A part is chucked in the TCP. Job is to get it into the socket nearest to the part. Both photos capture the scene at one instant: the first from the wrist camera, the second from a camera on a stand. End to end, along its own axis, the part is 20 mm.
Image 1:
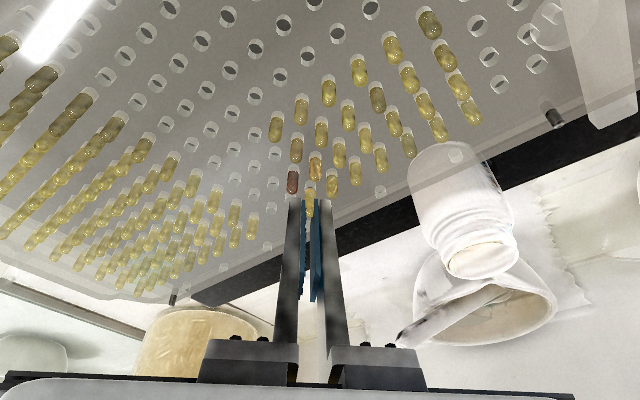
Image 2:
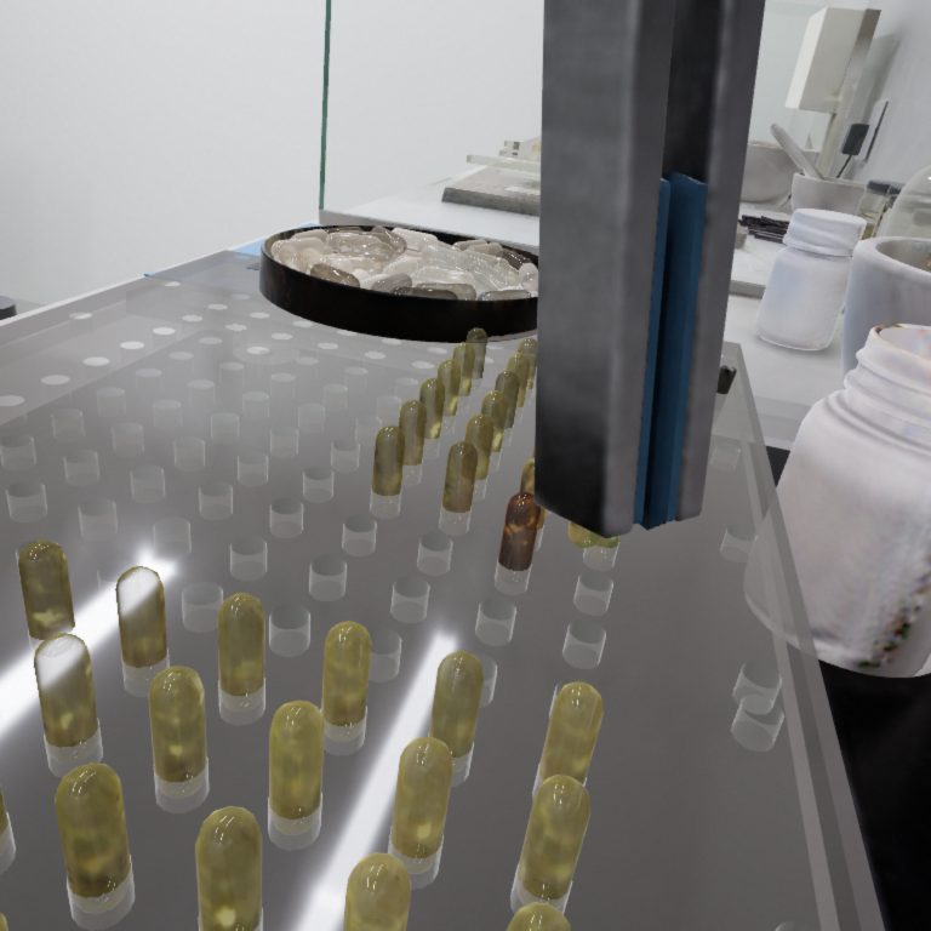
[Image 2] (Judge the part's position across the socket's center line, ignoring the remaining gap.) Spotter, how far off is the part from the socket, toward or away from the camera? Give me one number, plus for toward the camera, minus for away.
-3.2 mm
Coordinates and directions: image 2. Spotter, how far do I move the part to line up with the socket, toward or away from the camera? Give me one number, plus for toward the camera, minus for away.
+3.2 mm
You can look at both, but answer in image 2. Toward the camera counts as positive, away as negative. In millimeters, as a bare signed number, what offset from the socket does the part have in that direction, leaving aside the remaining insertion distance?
-3.2
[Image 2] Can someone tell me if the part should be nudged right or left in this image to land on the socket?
It should be nudged right.
